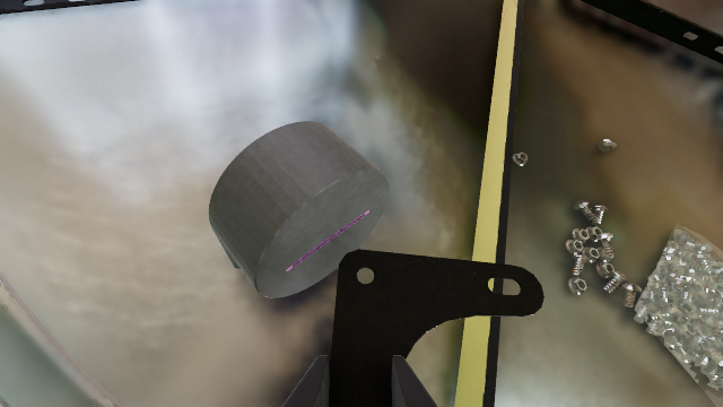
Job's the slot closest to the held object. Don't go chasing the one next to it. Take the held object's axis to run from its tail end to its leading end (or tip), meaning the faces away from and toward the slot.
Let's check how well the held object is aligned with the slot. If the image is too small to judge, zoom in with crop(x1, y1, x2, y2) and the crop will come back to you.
crop(270, 127, 550, 407)
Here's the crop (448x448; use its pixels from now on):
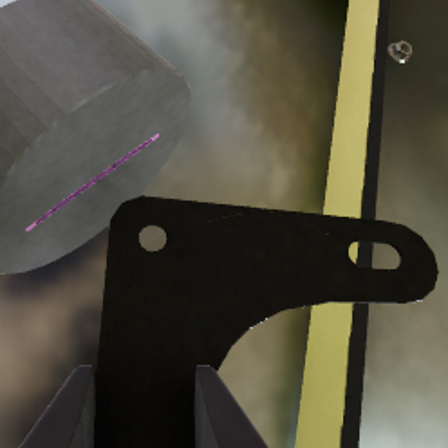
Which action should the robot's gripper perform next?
It's lined up and straight, so push it straight in.
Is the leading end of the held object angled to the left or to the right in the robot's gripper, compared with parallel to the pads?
left
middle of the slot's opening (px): x=97, y=178
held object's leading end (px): x=121, y=203
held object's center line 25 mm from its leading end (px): x=193, y=283
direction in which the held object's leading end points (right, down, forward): [-0.65, -0.64, 0.40]
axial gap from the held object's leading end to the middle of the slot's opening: 9 mm
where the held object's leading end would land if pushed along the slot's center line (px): x=97, y=177
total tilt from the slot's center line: 1.2°
